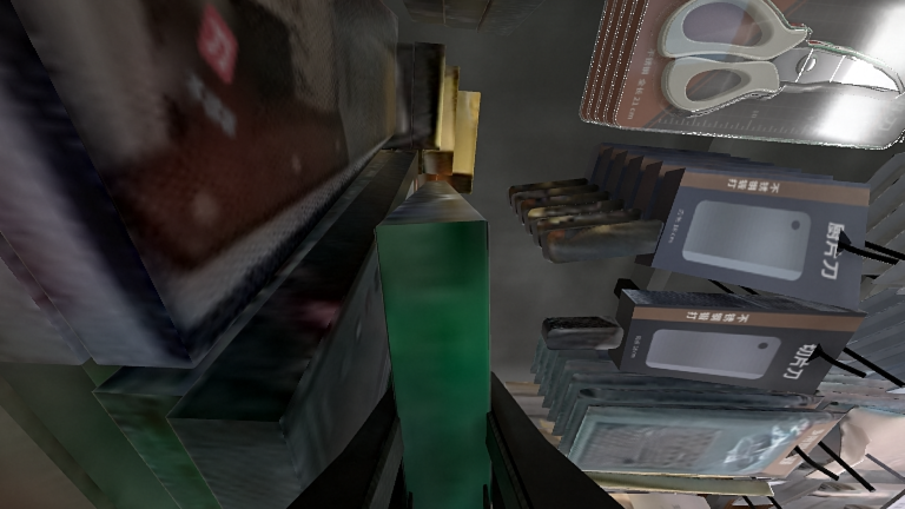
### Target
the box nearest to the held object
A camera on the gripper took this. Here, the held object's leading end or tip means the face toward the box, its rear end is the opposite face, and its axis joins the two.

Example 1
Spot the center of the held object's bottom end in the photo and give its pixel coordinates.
(424, 270)
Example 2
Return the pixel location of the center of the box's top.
(398, 269)
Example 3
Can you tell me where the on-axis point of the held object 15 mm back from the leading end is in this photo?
(446, 269)
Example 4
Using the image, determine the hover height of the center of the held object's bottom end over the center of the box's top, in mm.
18
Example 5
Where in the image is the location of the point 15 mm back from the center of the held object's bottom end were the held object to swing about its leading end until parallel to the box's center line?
(446, 271)
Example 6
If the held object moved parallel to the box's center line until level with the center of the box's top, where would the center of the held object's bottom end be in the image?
(398, 268)
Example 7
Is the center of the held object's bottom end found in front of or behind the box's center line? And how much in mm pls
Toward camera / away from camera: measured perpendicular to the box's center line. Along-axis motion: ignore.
Can't tell exactly from this view: probably between 17 mm in front and 10 mm behind. I'd look again from closer, or from another side.
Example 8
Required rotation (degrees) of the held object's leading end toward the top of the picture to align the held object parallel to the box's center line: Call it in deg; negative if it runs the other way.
+6.7
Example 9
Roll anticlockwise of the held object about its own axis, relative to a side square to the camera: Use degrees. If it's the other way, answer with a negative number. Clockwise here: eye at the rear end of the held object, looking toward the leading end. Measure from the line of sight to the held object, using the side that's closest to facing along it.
+17.3
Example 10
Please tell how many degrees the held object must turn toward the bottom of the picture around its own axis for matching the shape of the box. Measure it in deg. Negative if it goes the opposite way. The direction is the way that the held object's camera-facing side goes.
+13.0
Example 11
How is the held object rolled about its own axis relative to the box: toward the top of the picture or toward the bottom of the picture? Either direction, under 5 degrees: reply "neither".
up
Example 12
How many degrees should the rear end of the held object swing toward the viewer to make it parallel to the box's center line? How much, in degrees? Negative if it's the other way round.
-1.0
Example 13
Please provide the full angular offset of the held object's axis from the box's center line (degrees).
6.8
